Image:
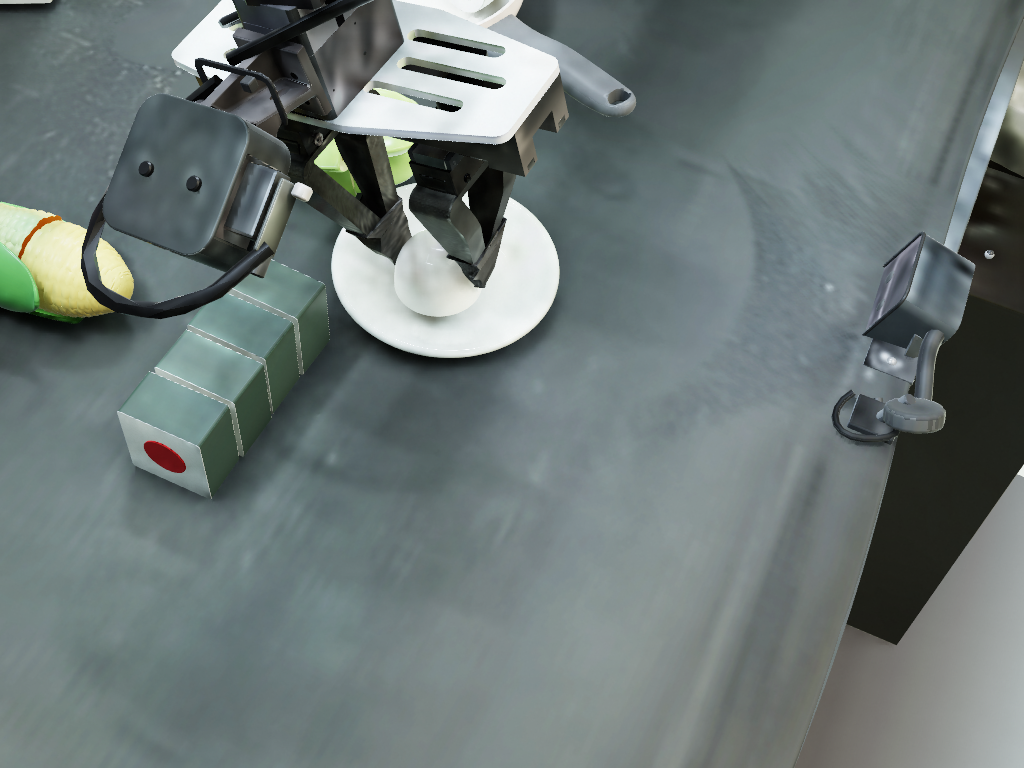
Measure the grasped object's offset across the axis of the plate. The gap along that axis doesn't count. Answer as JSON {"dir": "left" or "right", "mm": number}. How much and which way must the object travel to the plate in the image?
{"dir": "right", "mm": 3.5}
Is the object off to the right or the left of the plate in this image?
The left
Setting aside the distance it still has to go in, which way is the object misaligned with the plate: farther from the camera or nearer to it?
Nearer
